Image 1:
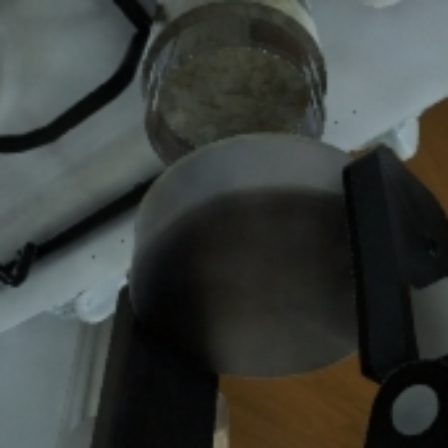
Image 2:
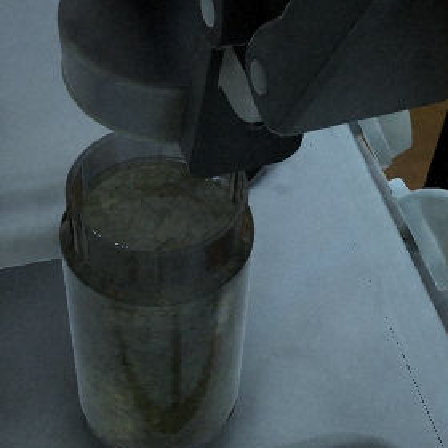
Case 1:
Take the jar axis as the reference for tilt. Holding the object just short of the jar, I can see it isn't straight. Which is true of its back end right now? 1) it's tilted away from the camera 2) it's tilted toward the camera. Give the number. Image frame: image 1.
2

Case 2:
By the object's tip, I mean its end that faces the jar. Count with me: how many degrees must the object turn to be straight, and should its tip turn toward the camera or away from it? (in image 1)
2 degrees, toward the camera.

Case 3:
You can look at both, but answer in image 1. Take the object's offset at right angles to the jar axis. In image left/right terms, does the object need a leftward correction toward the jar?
Yes

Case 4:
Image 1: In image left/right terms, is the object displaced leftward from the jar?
No

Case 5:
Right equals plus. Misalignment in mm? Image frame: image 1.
4.8 mm

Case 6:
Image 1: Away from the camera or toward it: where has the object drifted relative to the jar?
Away from it

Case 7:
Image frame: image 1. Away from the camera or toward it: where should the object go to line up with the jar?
Toward it

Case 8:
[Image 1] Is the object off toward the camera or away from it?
away
